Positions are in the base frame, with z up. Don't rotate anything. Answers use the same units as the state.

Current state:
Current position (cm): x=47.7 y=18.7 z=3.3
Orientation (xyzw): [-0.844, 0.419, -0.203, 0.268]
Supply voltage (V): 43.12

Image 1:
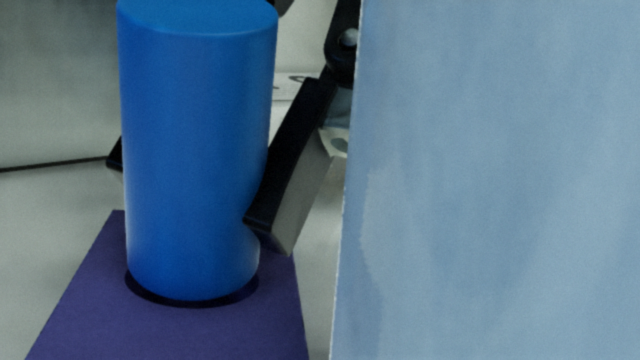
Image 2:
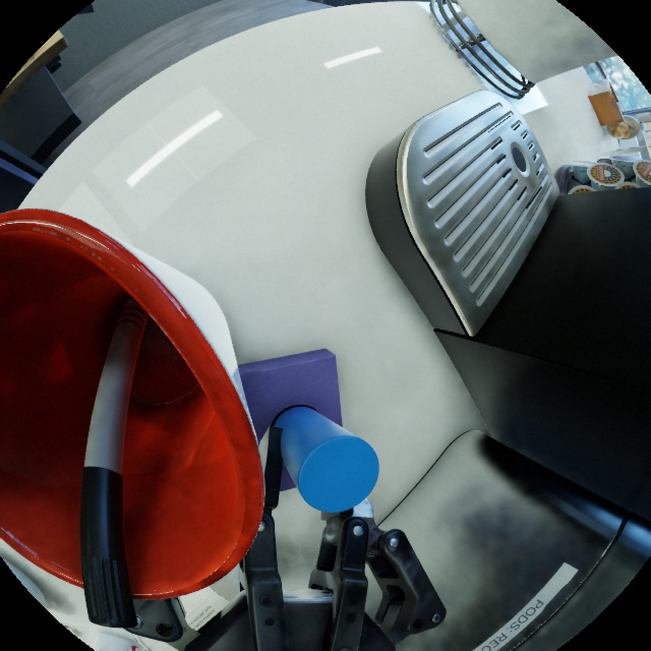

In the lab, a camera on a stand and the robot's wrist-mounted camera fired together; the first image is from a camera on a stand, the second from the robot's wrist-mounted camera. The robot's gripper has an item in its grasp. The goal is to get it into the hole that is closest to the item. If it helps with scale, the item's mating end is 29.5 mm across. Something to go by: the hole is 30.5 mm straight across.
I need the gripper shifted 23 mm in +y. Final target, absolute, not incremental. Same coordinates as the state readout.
x=47.7 y=21.0 z=3.3
